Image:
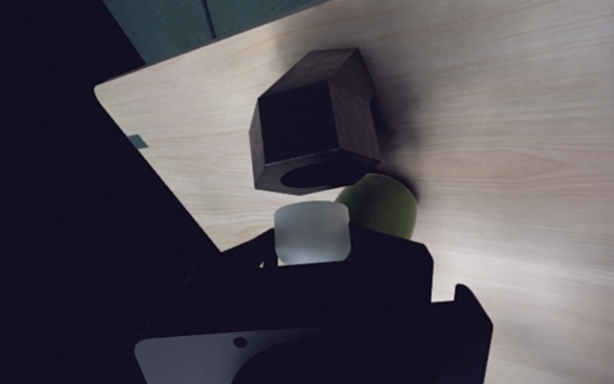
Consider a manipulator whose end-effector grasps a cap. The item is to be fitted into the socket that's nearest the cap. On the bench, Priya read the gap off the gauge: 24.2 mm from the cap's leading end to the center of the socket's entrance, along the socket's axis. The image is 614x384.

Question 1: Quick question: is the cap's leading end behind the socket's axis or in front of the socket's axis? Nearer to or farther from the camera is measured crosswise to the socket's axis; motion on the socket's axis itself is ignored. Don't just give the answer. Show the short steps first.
Leading end at (310, 212), socket at (316, 176)
Gap along the axis ≈ 24.2 mm
Pushed straight in, it lands at (305, 174)
Its miss has a component of 4.1 px toward the viewer
Scale that way ≈ 0.53 px/mm
Offset = 4.1 / 0.53 = 7.7 mm
Answer: In front
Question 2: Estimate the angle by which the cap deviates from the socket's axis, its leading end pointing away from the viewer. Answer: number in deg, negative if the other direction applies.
5
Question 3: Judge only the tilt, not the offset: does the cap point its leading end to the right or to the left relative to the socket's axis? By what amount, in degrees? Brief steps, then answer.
Leading end at (310, 212)
20 mm back along its center line: (313, 246)
If it were straight, that would be at (315, 246)
The difference has a component of 2.8 px to the left
At about 1.76 px/mm, that's 2.8 / 1.76 = 1.6 mm
Its tail end leans asin(1.6 / 20) = 5° that way, so its leading end points to the right
Answer: Right, 5°
